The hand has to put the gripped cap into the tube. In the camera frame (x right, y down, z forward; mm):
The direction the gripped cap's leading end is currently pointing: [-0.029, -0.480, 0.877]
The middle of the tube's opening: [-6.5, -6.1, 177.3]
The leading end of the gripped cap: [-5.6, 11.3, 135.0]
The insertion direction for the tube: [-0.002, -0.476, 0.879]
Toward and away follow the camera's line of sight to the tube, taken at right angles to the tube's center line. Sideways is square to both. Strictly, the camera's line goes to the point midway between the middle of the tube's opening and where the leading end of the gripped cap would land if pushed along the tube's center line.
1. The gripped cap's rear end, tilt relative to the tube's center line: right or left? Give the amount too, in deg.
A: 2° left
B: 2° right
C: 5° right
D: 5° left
B

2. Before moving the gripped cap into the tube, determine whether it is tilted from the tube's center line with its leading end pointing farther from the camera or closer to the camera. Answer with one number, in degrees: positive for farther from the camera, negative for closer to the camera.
0

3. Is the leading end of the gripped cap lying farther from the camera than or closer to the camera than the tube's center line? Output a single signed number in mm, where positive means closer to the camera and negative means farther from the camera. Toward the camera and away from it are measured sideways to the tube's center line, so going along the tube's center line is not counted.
+5

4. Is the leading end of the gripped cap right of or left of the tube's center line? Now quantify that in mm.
Right, 1 mm
